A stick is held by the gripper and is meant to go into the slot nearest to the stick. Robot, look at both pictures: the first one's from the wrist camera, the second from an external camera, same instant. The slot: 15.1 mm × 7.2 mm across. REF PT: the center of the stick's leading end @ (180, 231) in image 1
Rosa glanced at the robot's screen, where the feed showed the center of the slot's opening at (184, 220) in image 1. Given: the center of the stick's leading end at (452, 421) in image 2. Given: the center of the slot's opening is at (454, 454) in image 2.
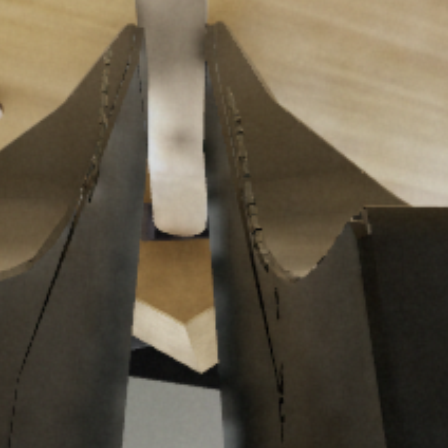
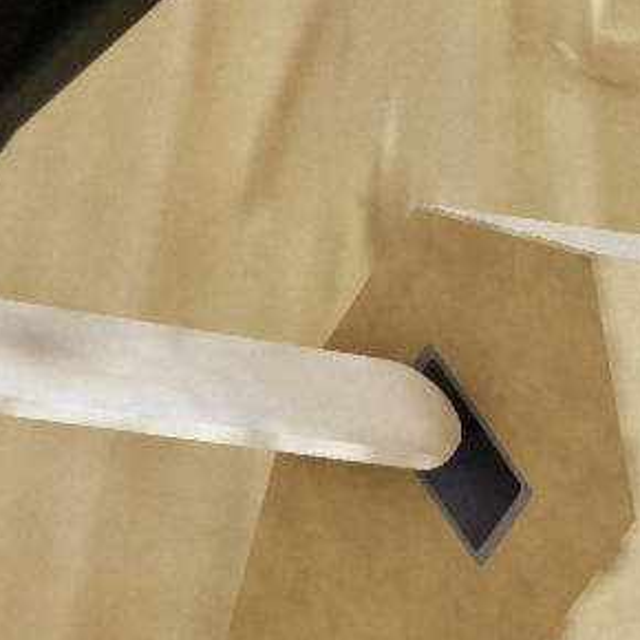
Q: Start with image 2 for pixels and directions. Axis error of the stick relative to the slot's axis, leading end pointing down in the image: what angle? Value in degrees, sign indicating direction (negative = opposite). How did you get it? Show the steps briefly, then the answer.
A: Leading end at (452, 421)
30 mm back along its center line: (123, 373)
If it were straight, that would be at (144, 394)
The difference has a component of 19.9 px up in the image
At about 14.02 px/mm, that's 19.9 / 14.02 = 1.4 mm
Its rear end leans asin(1.4 / 30) = 3° that way, so its leading end points down in the image
=> 3

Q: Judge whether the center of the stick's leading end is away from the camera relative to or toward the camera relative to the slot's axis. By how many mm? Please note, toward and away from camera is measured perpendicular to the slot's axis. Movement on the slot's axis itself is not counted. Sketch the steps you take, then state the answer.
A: Image 2: leading end at (452, 421), slot at (454, 454)
Image 1: leading end at (180, 231), slot at (184, 220)
Let g be the gap along the axis, d the offset away from image 2's camera, and s the offset downward in image 2
s ≈ -2.5 mm
In image 2 it looks 0.4 mm out along the axis: 0.73 g + 0.68 d = 0.4
In image 1 it looks -1.4 mm across the axis (right is positive): 0.9 d - 0.43 s = -1.4
Solving: g = 3.1 mm, d = -2.7 mm
=> 2.7 mm toward

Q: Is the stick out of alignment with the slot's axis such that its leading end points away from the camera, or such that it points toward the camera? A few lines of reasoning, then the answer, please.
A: If it were straight, the stick would be seen about 47° from end-on
It's seen about 53° from end-on
Its rear end leans 53 - 47 = 6° away from the camera, so its leading end points toward the camera
=> toward

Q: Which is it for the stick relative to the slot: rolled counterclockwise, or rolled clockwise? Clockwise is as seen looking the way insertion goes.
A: clockwise

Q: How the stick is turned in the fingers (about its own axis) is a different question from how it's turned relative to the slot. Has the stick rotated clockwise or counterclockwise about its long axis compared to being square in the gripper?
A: clockwise
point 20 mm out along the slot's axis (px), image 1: (171, 175)
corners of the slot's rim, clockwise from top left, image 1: (147, 205), (222, 201), (222, 235), (146, 238)
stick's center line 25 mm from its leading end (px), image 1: (178, 170)
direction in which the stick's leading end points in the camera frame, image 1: [0.01, 0.60, 0.80]
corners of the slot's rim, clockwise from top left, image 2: (432, 355), (523, 488), (476, 554), (388, 421)
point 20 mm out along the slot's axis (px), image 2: (257, 439)
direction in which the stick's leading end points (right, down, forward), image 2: [0.77, 0.12, 0.62]
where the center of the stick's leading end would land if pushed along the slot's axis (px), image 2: (480, 423)
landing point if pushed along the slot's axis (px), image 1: (182, 237)
